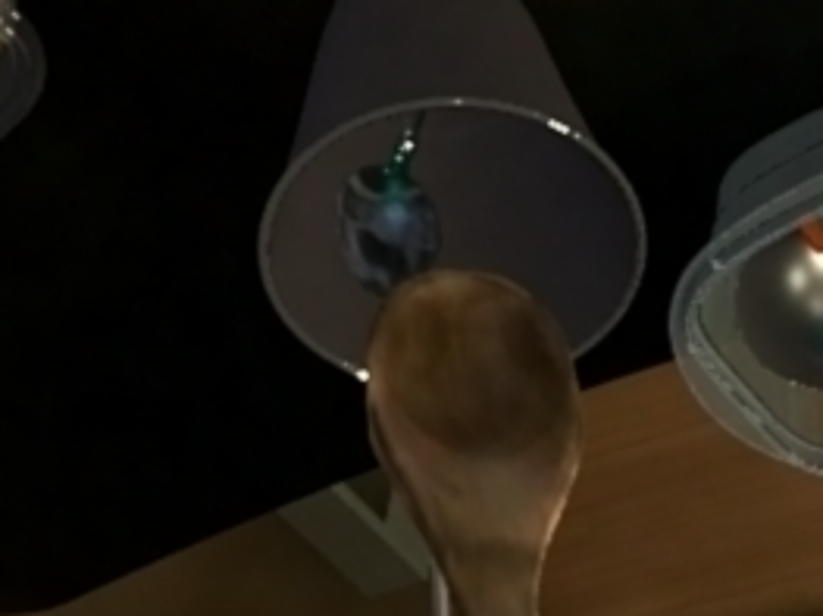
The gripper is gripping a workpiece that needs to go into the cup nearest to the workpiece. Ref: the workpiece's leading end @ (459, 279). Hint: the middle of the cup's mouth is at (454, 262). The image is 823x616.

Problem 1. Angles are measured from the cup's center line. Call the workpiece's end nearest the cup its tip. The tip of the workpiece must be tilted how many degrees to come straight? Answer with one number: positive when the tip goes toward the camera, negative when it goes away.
+2°

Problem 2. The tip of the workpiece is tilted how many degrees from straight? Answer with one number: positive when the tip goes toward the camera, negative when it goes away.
-2°

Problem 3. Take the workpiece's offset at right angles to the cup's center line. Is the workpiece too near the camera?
Yes

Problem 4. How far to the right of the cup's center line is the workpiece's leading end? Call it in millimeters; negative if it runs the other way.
1.0

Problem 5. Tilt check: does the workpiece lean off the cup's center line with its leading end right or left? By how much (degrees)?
1 deg left
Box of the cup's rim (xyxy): [266, 109, 638, 389]
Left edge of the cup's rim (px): (268, 282)
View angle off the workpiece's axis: 37 deg
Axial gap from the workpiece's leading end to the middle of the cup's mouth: 12.3 mm
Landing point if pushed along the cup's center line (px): (456, 249)
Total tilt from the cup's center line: 2 deg
